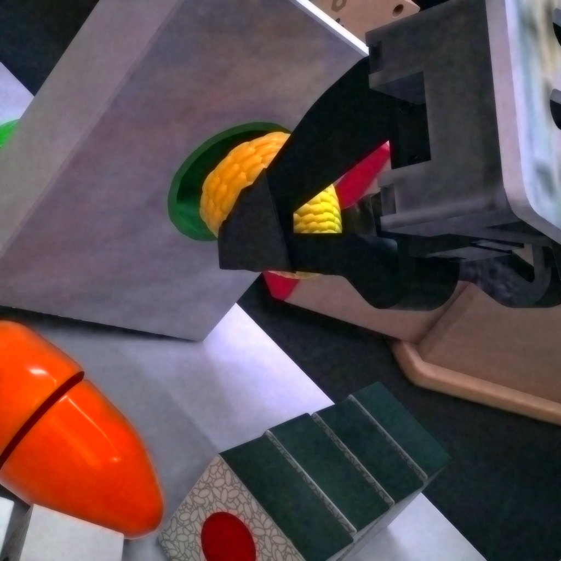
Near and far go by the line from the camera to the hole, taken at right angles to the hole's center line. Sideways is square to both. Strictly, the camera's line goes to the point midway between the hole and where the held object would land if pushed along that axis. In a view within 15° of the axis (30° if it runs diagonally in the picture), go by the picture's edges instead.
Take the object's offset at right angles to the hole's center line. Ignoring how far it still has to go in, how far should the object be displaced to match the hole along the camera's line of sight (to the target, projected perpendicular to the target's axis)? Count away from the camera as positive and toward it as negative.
+2 mm

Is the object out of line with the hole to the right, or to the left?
right
